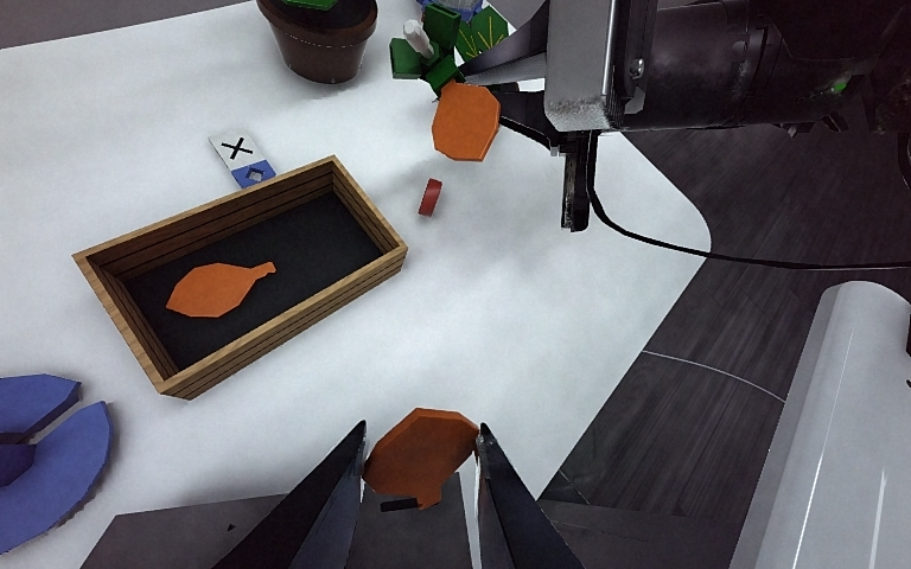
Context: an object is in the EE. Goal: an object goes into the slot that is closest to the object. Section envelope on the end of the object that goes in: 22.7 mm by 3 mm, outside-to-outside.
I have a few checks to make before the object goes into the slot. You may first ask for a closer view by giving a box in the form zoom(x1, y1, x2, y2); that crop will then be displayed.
zoom(310, 239, 640, 569)
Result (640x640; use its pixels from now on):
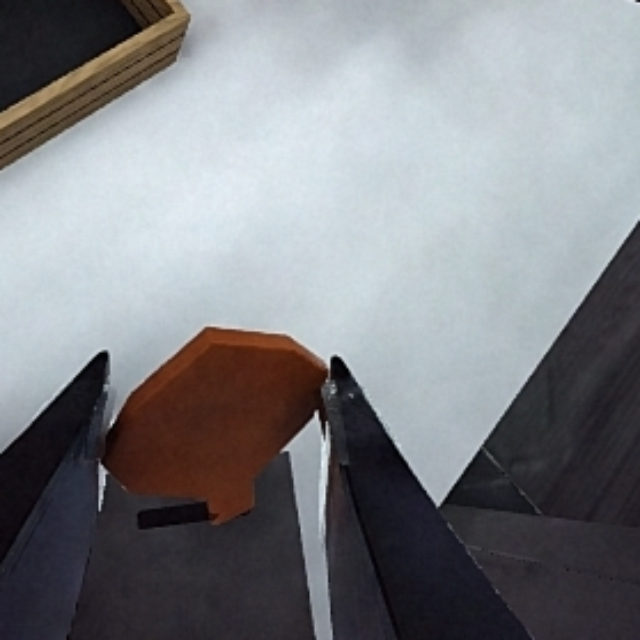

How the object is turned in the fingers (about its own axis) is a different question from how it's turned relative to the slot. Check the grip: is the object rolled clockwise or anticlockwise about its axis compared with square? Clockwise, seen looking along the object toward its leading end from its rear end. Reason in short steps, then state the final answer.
Across its leading end, its midline runs from (209, 518) to (252, 499)
Square in the fingers, that would run from (208, 509) to (253, 509)
So it's rolled about 22° anticlockwise
So: anticlockwise

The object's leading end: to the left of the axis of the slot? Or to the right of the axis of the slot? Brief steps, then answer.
Leading end at (231, 509), slot at (193, 512)
Gap along the axis ≈ 21.0 mm
Pushed straight in, it lands at (235, 570)
Its miss has a component of 36.1 px to the right
Scale that way ≈ 5.09 px/mm
Offset = 36.1 / 5.09 = 7.1 mm
So: right

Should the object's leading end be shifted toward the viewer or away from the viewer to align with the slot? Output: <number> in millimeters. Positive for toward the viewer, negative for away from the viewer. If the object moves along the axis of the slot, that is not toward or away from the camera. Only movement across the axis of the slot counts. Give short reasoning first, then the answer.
Leading end at (231, 509), slot at (193, 512)
Gap along the axis ≈ 21.0 mm
Pushed straight in, it lands at (235, 570)
Its miss has a component of 65.7 px toward the viewer
Scale that way ≈ 5.3 px/mm
Offset = 65.7 / 5.3 = 12.4 mm
So: -12.4

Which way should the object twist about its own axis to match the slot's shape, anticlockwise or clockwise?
clockwise

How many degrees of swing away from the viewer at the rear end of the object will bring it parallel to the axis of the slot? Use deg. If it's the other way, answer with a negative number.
10

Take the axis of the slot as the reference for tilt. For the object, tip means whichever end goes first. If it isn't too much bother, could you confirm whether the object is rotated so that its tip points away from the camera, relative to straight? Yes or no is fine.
Yes

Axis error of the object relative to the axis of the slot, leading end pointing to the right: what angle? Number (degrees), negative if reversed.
2

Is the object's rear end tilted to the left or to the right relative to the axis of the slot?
left
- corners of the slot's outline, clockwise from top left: (136, 511), (249, 496), (250, 514), (135, 530)
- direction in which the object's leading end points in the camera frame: [0.00, 0.77, 0.64]
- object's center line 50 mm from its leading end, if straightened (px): (215, 309)
